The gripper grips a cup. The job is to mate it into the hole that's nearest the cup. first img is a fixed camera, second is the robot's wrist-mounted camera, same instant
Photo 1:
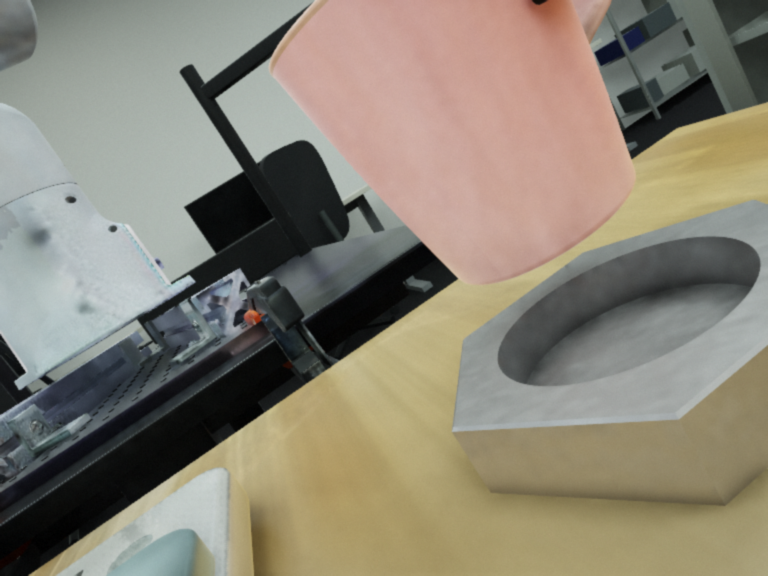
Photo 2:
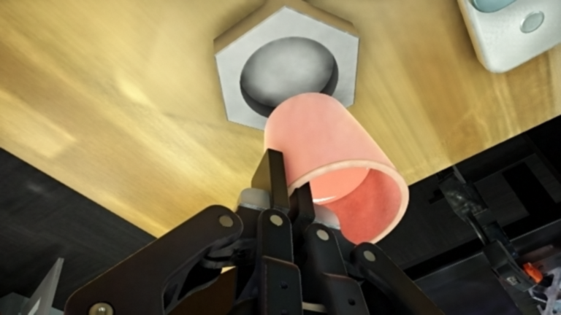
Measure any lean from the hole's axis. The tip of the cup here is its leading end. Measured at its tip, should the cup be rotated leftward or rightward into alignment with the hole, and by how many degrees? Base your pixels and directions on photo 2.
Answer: Rightward, 4.0°

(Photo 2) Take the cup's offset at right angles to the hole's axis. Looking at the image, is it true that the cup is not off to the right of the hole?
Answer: No

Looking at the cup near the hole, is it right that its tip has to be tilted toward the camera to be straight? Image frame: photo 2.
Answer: Yes

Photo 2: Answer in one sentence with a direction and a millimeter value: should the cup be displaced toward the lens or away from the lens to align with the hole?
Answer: It should be displaced 20.4 mm toward the lens.

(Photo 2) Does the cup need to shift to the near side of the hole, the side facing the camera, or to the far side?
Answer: near
